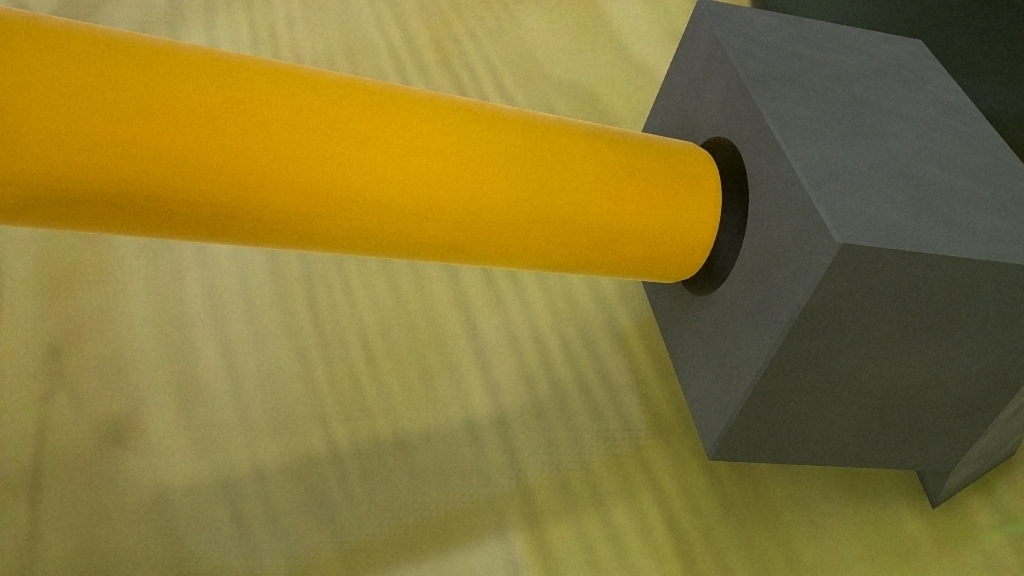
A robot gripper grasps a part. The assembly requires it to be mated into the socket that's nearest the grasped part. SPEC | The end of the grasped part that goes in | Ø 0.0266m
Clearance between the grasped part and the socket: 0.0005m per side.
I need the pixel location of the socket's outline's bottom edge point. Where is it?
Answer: (696, 295)

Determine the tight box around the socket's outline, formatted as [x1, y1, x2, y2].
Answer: [670, 136, 748, 296]

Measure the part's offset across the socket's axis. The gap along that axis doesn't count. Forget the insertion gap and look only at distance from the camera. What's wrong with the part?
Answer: Too far from the camera.

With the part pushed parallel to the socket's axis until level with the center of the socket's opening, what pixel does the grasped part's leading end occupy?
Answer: (700, 215)

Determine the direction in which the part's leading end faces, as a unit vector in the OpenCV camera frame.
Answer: [0.94, 0.10, 0.33]

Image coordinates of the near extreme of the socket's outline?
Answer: (747, 221)

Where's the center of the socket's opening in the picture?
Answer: (707, 216)

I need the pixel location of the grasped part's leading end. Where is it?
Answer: (691, 214)

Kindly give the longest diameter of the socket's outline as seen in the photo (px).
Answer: 161

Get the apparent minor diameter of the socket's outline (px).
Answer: 75

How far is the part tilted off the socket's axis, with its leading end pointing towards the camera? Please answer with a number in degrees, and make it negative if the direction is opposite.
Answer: -1

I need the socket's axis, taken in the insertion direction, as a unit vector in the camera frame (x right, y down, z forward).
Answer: [0.95, 0.09, 0.31]

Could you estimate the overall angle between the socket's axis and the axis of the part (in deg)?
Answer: 1
